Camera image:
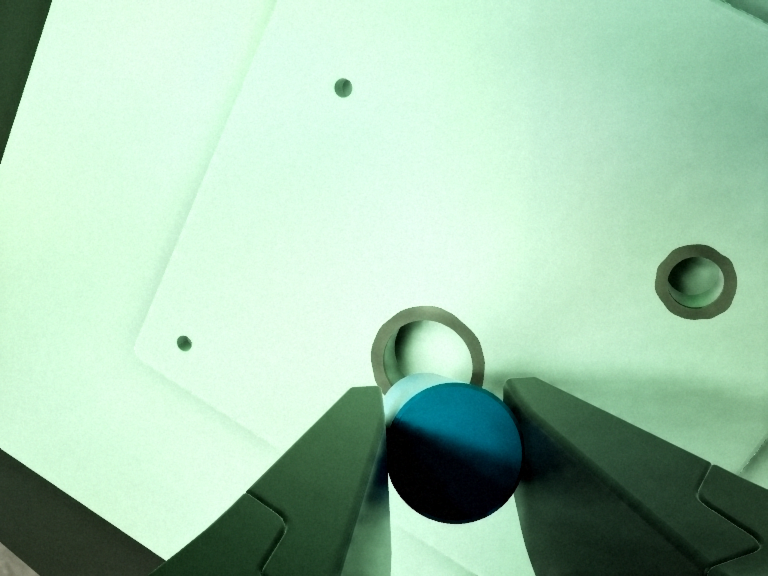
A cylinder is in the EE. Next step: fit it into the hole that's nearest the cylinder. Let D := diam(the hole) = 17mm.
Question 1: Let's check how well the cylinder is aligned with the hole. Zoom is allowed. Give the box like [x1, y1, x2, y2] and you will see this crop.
[180, 216, 540, 576]
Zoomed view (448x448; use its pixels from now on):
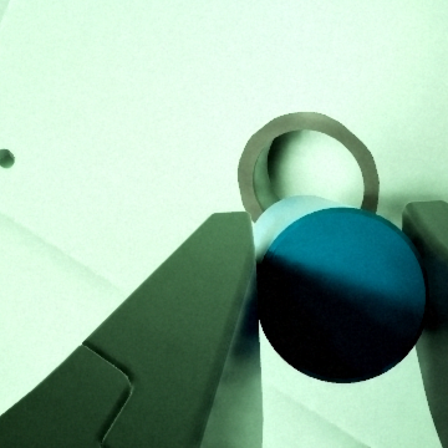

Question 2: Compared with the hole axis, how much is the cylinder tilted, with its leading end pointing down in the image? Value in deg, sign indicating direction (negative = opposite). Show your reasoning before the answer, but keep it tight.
Leading end at (305, 252)
30 mm back along its center line: (324, 272)
If it were straight, that would be at (240, 354)
The difference has a component of 79.8 px up in the image
At about 8.3 px/mm, that's 79.8 / 8.3 = 9.6 mm
Its back end leans asin(9.6 / 30) = 19° that way, so its leading end points down in the image
Answer: +19

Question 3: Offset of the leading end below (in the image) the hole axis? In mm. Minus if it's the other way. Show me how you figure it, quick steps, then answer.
Leading end at (305, 252), hole at (307, 185)
Gap along the axis ≈ 12.3 mm
Pushed straight in, it lands at (324, 221)
Its miss has a component of 34.8 px down in the image
Scale that way ≈ 6.31 px/mm
Offset = 34.8 / 6.31 = 5.5 mm
Answer: +5.5

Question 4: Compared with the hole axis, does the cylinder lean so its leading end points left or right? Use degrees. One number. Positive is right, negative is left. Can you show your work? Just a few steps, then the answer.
Leading end at (305, 252)
30 mm back along its center line: (324, 272)
If it were straight, that would be at (240, 354)
The difference has a component of 77.1 px right
At about 8.8 px/mm, that's 77.1 / 8.8 = 8.8 mm
Its back end leans asin(8.8 / 30) = 17° that way, so its leading end points left
Answer: -17

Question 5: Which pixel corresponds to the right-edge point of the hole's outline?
(364, 190)

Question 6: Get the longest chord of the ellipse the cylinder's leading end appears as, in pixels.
116 px

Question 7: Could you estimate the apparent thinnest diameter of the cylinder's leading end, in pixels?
114 px

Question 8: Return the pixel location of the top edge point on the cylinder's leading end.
(304, 194)

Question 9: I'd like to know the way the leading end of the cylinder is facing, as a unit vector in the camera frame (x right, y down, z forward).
[-0.02, 0.08, 1.00]
